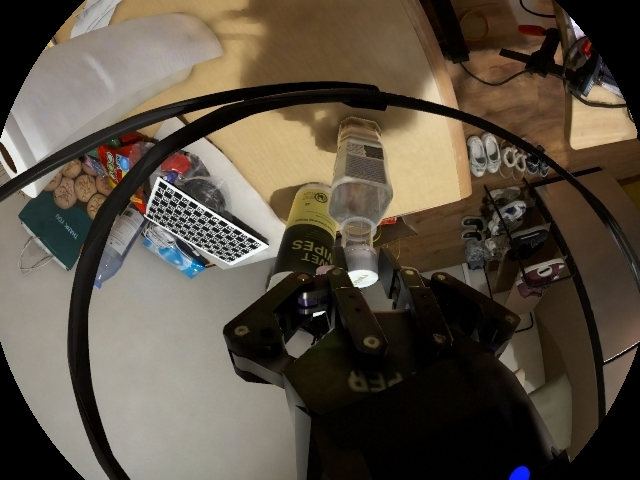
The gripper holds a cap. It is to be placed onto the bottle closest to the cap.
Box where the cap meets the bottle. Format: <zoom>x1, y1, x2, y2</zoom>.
<zoom>300, 220, 400, 320</zoom>
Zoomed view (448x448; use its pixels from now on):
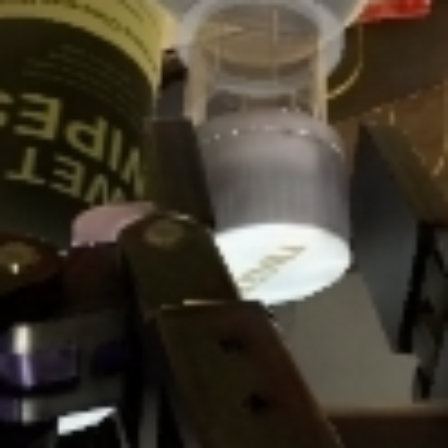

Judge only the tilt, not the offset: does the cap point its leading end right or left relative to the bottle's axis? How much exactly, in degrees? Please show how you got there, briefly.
Leading end at (254,160)
20 mm back along its center line: (265,260)
If it were straight, that would be at (248,257)
The difference has a component of 16.4 px right
At about 5.96 px/mm, that's 16.4 / 5.96 = 2.8 mm
Its tail end leans asin(2.8 / 20) = 8° that way, so its leading end points left
=> 8 degrees left

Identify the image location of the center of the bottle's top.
(256,127)

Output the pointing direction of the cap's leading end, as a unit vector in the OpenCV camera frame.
[0.00, -0.79, 0.61]

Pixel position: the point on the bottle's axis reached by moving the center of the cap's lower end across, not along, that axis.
(254,161)

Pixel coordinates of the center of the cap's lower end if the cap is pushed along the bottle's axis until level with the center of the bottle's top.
(256,126)
